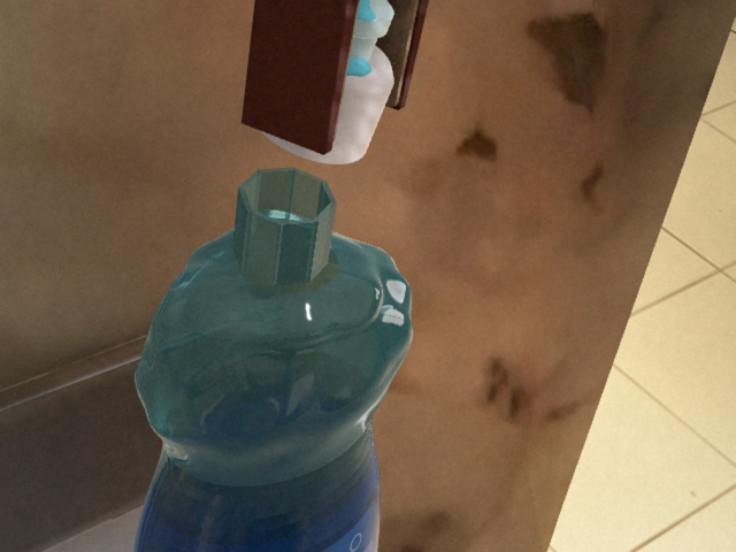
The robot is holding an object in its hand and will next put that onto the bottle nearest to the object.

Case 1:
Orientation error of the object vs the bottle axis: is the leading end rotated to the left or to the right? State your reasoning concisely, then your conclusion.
Leading end at [309, 128]
30 mm back along its center line: [349, 26]
If it were straight, that would be at [323, 24]
The difference has a component of 26.8 px to the right
At about 4.14 px/mm, that's 26.8 / 4.14 = 6.5 mm
Its upper end leans asin(6.5 / 30) = 13° that way, so its leading end points to the left
Answer: left

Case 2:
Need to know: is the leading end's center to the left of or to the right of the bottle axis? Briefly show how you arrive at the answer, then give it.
Leading end at [309, 128], bottle at [287, 195]
Gap along the axis ≈ 17.6 mm
Pushed straight on, it lands at [302, 183]
Its miss has a component of 13.3 px to the right
Scale that way ≈ 3.85 px/mm
Offset = 13.3 / 3.85 = 3.5 mm
Answer: right

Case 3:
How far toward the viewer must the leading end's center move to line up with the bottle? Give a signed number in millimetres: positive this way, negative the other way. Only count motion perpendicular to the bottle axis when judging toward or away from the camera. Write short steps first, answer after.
Leading end at [309, 128], bottle at [287, 195]
Gap along the axis ≈ 17.6 mm
Pushed straight on, it lands at [302, 183]
Its miss has a component of 13.3 px away from the viewer
Scale that way ≈ 2.27 px/mm
Offset = 13.3 / 2.27 = 5.9 mm
Answer: 5.9

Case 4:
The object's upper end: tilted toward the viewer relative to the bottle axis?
no
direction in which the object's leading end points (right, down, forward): [-0.35, 0.77, 0.54]
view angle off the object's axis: 62°
